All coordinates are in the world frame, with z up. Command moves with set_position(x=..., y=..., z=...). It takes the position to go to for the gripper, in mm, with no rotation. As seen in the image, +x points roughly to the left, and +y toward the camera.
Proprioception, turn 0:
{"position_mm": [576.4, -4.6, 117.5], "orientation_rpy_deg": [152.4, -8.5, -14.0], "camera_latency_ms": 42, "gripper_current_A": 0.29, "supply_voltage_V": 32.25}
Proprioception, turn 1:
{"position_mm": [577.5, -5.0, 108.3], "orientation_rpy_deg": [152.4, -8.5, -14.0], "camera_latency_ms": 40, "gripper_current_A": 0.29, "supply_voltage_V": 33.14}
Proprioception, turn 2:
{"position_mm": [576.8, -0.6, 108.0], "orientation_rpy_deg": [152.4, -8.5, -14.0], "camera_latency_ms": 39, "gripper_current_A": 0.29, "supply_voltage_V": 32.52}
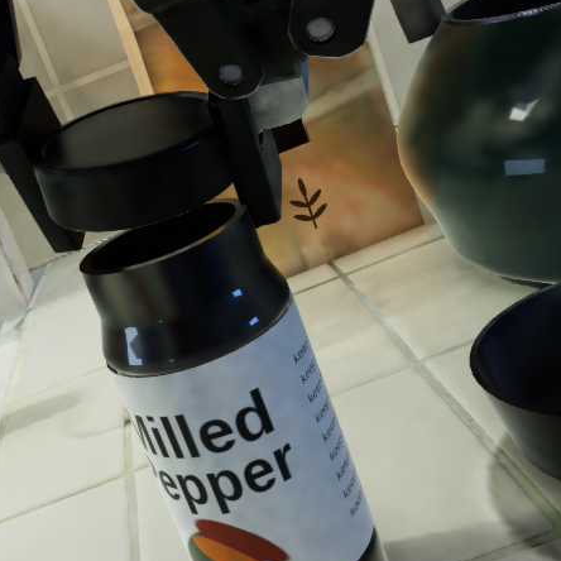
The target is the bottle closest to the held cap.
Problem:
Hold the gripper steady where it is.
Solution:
set_position(x=576.8, y=-0.6, z=108.0)
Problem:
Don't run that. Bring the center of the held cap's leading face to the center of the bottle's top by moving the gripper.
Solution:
set_position(x=576.7, y=4.6, z=97.3)
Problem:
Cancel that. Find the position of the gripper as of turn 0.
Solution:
[576.4, -4.6, 117.5]
